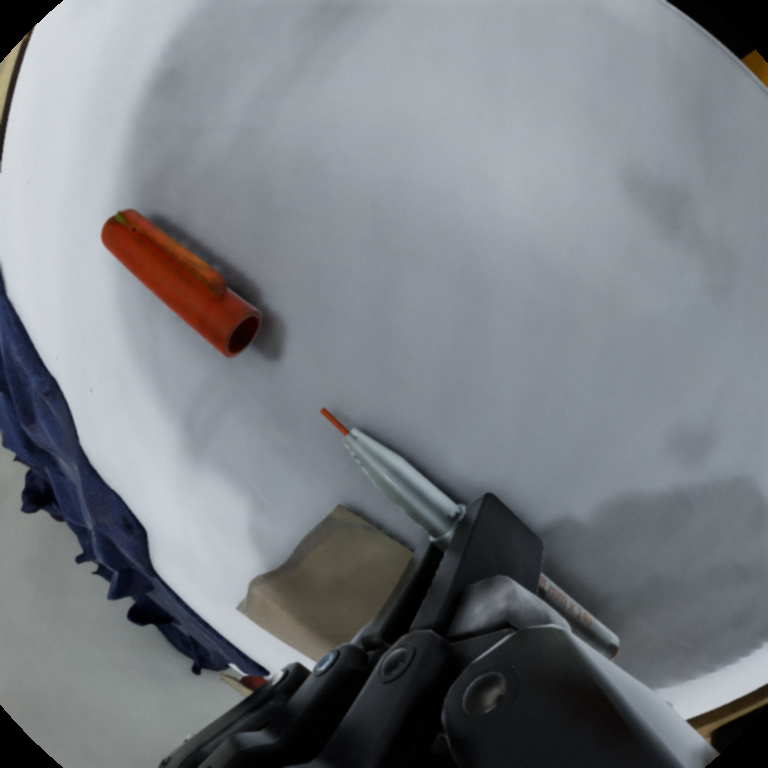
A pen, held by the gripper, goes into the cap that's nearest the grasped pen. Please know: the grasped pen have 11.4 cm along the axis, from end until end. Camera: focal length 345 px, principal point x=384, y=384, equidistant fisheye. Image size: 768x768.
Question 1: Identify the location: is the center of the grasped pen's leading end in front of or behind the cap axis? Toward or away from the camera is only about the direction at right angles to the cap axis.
behind
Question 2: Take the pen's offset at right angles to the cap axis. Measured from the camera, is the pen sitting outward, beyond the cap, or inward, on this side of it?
Outward
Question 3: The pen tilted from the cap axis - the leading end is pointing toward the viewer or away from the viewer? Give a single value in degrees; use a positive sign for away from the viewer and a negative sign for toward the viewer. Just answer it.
0
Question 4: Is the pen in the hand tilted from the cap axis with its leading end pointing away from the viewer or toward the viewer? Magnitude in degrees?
0°
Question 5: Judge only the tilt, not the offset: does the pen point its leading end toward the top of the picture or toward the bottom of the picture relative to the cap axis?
up
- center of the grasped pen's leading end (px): x=321, y=409
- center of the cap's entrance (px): x=243, y=335
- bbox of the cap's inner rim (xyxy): [228, 316, 258, 353]
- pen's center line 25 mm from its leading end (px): x=404, y=486
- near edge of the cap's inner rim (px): x=235, y=328
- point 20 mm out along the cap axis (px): x=314, y=388
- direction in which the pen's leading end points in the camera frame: [-0.73, -0.67, 0.07]
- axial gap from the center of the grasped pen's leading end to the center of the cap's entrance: 0.0227 m
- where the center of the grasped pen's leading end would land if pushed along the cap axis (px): x=247, y=352
